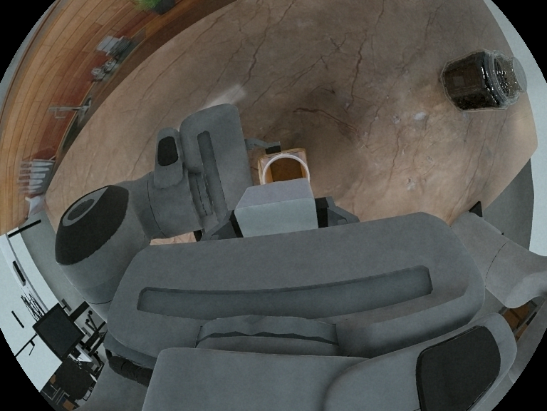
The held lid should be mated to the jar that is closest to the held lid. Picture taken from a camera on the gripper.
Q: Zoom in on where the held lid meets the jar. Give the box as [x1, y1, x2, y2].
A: [180, 100, 340, 260]
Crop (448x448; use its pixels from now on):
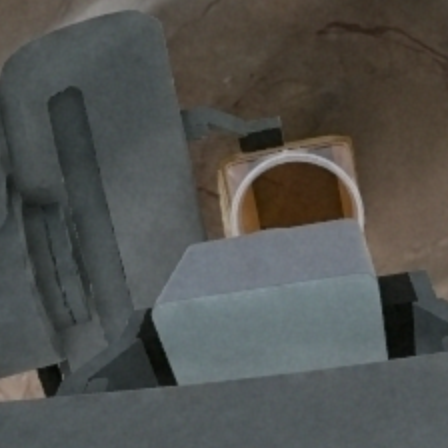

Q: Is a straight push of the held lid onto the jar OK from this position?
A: No. Tilt the held lid's back end 16.3° up in the image, pivoting on its leading end. Move the held lid 3.5 mm right and 19.0 mm up in the image. Then push it straight on.
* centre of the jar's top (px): (297, 222)
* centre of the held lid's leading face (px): (286, 305)
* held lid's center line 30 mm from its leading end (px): (281, 369)
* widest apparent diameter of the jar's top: 131 px
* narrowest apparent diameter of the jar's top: 128 px
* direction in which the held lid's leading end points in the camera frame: [0.08, -0.53, 0.84]
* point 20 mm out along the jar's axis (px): (298, 231)
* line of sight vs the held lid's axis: 33.3°

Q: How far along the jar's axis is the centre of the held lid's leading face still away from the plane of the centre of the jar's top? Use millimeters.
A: Hard to tell from nearly end-on: probably 39 to 61 mm. A side view would help.
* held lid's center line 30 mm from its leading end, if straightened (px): (285, 340)
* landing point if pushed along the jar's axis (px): (287, 272)
